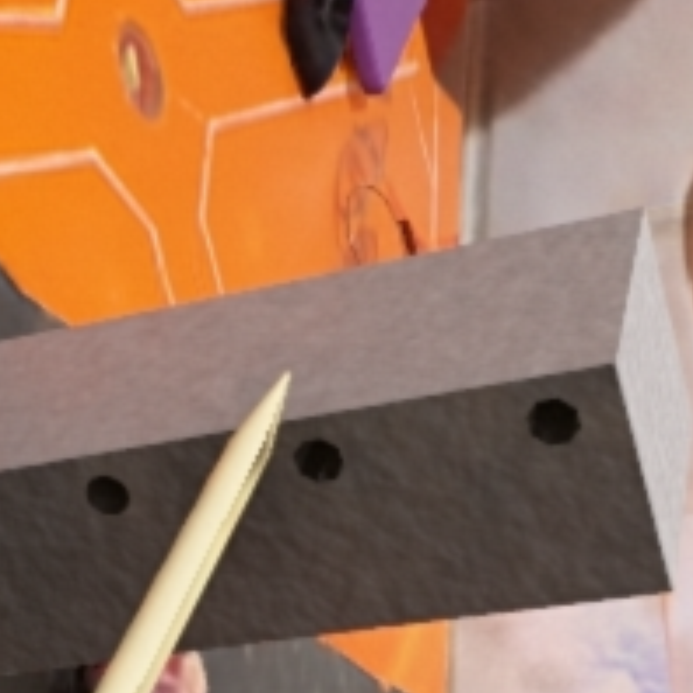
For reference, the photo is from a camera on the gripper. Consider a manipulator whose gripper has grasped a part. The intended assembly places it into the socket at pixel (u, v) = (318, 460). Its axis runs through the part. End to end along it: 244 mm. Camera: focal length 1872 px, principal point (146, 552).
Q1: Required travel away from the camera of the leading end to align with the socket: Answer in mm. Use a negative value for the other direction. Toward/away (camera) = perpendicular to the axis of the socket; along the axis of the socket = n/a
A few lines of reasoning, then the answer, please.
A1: Leading end at (287, 374), socket at (318, 460)
Gap along the axis ≈ 1.0 mm
Pushed straight in, it lands at (289, 370)
Its miss has a component of 70.8 px closer to the camera
Scale that way ≈ 7.13 px/mm
Offset = 70.8 / 7.13 = 9.9 mm
Answer: +9.9
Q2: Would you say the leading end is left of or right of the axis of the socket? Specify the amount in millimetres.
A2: left, 7.5 mm
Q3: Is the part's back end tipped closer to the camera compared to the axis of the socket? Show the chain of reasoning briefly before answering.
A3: If it were straight, the part would be seen about 31° from end-on
It's seen about 36° from end-on
Its back end leans 36 - 31 = 5° farther from the camera, so its leading end points closer to the camera
Answer: no
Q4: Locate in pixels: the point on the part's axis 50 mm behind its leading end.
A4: (146, 646)
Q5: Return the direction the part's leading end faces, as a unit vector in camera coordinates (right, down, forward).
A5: [0.33, -0.60, 0.73]
